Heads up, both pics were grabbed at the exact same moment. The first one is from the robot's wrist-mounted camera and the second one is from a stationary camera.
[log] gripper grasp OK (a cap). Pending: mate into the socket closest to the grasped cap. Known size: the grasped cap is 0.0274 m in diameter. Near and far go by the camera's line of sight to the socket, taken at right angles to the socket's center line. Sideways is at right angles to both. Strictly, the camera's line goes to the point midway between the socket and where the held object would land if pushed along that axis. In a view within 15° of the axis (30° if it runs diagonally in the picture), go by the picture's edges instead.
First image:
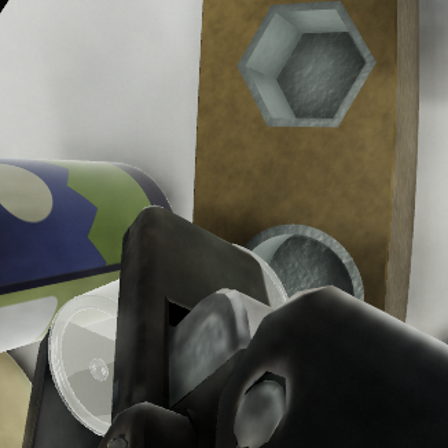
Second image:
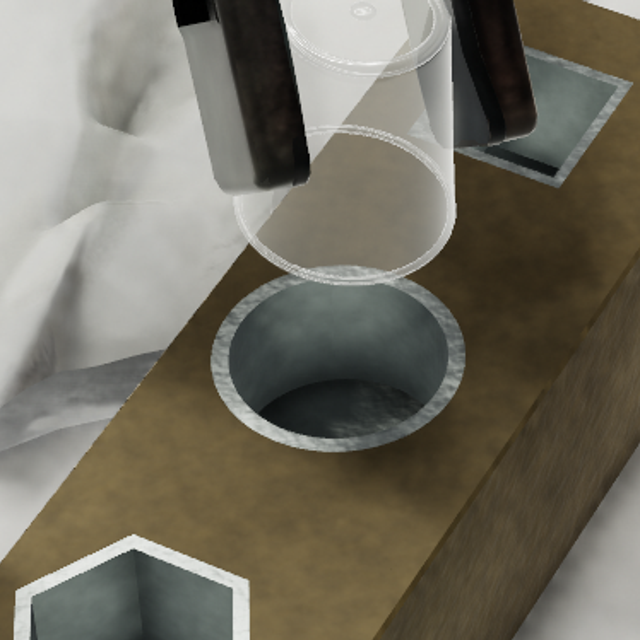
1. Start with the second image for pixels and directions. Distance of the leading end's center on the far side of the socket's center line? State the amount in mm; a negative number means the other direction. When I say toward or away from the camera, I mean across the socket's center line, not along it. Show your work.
The second image: leading end at (344, 206), socket at (338, 356)
The first image: leading end at (223, 317), socket at (292, 297)
Let g be the gap along the axis, d the offset away from the second image's camera, and s the offset to the right in the second image
s ≈ 1.7 mm
In the second image it looks 18.5 mm out along the axis: 0.68 g + 0.73 d = 18.5
In the first image it looks -2.5 mm across the axis (down is positive): 1.0 d - 0.04 s = -2.5
Solving: g = 29.8 mm, d = -2.4 mm
Answer: -2.4

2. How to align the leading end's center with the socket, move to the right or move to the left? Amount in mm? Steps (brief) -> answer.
Leading end at (344, 206), socket at (338, 356)
Gap along the axis ≈ 29.9 mm
Pushed straight in, it lands at (352, 369)
Its miss has a component of 13.2 px to the right
Scale that way ≈ 7.74 px/mm
Offset = 13.2 / 7.74 = 1.7 mm
Answer: 1.7 mm left

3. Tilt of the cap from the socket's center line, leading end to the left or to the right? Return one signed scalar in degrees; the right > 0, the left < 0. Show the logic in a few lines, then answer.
Leading end at (344, 206)
30 mm back along its center line: (361, 28)
If it were straight, that would be at (336, 27)
The difference has a component of 24.9 px to the right
At about 8.49 px/mm, that's 24.9 / 8.49 = 2.9 mm
Its tail end leans asin(2.9 / 30) = 6° that way, so its leading end points to the left
Answer: -6
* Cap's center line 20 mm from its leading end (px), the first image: (155, 346)
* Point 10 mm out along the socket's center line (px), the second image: (335, 303)
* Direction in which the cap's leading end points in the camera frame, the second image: [-0.11, 0.67, 0.73]
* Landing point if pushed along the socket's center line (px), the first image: (281, 290)
